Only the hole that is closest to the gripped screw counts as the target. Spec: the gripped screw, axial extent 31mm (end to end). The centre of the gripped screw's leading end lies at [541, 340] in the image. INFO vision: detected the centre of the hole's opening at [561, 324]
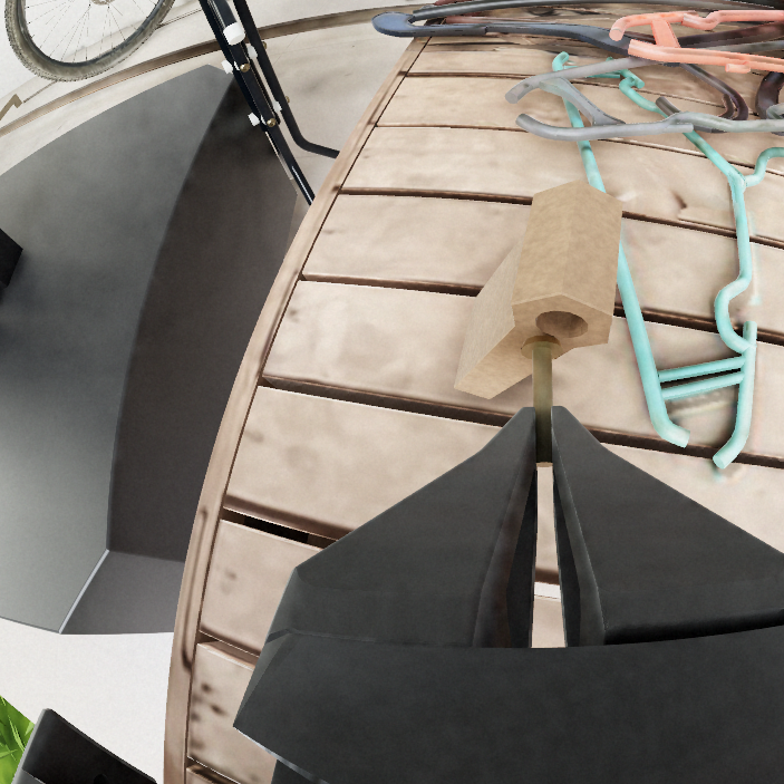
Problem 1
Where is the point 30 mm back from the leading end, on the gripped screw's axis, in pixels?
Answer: [544, 460]
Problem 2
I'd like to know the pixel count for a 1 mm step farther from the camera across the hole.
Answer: 2.1
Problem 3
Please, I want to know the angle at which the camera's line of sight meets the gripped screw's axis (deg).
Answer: 61.7°
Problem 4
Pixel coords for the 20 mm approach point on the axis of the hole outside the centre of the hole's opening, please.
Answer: [549, 405]
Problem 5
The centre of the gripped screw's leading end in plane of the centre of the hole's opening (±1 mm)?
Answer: Yes
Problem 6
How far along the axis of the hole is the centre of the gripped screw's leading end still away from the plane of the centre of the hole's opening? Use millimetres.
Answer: 0.7 mm
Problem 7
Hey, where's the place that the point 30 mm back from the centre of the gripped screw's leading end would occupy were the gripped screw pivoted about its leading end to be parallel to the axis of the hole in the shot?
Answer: [522, 459]
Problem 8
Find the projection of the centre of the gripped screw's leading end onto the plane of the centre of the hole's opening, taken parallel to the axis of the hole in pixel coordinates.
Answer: [542, 338]
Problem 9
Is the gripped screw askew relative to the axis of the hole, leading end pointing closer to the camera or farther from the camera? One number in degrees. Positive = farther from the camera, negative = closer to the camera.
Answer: 1.4
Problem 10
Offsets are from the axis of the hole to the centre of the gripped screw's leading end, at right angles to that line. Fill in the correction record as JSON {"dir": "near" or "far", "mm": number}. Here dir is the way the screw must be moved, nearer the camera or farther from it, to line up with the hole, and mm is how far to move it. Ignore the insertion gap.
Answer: {"dir": "near", "mm": 8.1}
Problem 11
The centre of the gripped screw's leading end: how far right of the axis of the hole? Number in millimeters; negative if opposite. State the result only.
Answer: -4.1
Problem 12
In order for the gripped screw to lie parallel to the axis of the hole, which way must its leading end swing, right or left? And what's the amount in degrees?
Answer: Right, 9.3°
